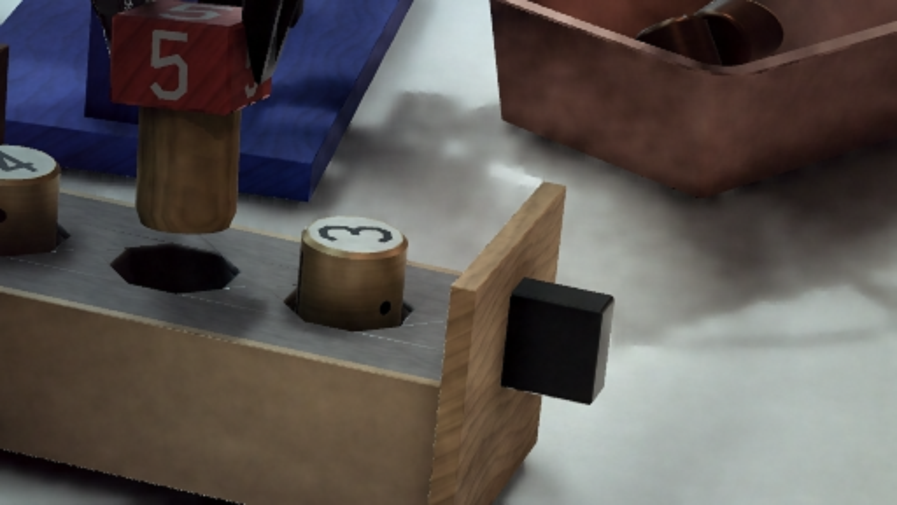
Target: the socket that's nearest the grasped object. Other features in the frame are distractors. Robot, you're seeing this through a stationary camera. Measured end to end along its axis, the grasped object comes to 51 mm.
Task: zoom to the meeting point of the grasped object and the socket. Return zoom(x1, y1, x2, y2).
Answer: zoom(0, 0, 450, 450)
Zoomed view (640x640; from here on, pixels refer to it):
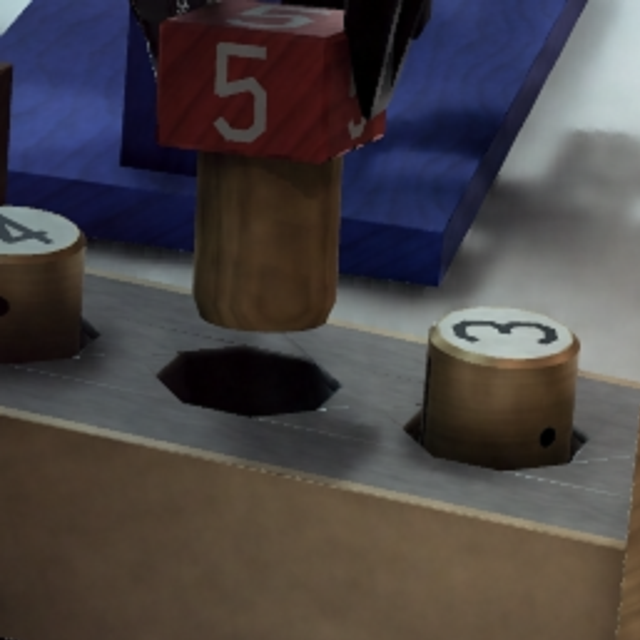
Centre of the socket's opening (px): (248,381)
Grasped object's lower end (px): (263,319)
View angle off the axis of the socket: 68°
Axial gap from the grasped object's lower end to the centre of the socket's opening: 10.6 mm
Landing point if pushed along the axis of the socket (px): (259,377)
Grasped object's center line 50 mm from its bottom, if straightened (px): (284,35)
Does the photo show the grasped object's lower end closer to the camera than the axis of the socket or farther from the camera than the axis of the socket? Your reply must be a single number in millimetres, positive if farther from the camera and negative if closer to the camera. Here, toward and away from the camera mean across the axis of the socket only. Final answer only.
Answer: +1.7
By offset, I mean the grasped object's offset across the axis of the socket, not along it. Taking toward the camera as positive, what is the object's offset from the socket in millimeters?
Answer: -1.7 mm
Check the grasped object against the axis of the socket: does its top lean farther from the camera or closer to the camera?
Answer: Farther
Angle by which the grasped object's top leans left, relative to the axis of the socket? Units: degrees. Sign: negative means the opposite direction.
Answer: +2
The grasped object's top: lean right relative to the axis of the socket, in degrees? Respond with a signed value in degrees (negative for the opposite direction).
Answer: -2
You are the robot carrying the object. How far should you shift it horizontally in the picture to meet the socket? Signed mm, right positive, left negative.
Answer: -1.7 mm
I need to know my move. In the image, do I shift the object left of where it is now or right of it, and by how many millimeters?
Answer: Left of it, 1.7 mm
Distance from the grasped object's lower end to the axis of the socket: 2.4 mm
